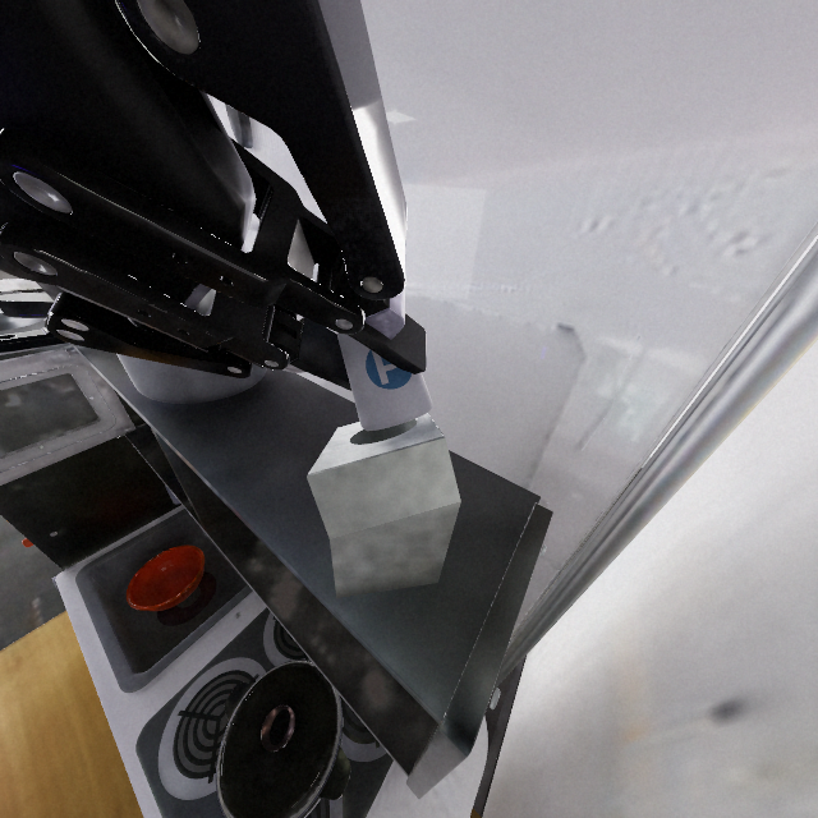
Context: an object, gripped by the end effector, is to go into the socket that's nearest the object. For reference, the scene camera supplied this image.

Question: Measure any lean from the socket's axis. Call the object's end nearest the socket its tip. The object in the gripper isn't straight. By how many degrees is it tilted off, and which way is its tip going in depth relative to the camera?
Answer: 7°, tip toward the camera

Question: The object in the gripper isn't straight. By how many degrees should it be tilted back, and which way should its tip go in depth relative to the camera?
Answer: 7°, tip away from the camera

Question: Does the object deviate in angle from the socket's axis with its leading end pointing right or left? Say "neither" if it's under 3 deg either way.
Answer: neither

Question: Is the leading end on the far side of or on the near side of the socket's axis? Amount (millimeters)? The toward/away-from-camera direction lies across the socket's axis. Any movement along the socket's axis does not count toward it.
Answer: Unclear from this view: somewhere between 17.0 mm to the near side and 5.0 mm to the near side. I'd look again from closer, or from another side.

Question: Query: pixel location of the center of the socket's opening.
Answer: (383, 430)

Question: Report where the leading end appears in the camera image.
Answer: (398, 420)

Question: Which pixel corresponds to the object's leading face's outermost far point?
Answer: (397, 417)

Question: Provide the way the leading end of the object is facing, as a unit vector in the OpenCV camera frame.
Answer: [0.30, 0.95, 0.09]

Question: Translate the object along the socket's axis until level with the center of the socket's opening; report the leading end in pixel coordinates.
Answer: (402, 431)

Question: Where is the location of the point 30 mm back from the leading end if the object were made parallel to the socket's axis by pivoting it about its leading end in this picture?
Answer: (381, 357)
